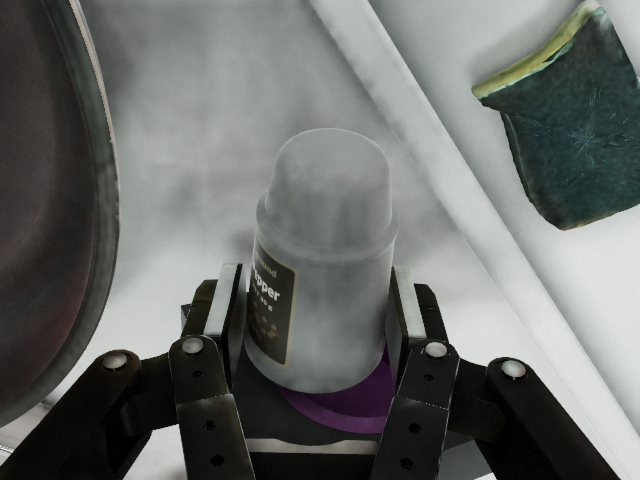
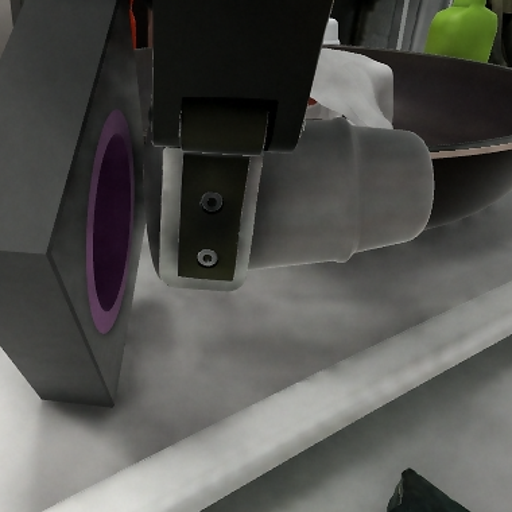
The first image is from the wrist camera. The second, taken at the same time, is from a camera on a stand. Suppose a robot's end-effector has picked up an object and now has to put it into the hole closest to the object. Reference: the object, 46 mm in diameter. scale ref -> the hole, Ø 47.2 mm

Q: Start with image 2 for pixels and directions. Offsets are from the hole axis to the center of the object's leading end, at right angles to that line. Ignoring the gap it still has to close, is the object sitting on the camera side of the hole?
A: No
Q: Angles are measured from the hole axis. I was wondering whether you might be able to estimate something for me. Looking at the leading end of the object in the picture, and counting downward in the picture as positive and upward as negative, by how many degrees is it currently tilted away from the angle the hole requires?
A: +7°
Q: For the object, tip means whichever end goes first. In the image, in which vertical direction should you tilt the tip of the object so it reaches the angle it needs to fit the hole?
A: Up
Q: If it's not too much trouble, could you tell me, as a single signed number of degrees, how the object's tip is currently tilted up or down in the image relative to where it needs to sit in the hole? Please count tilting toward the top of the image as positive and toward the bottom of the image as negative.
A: -7°
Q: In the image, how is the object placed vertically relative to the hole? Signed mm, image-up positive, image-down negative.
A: +7 mm
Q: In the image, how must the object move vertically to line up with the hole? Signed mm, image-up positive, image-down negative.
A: -7 mm
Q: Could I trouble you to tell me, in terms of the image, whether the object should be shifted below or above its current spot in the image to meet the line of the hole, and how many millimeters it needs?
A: Below, 7 mm
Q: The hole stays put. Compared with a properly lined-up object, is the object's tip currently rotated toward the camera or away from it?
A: The tip is rotated 3° away from the camera.
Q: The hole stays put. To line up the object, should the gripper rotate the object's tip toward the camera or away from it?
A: Rotate the tip 3° toward the camera.
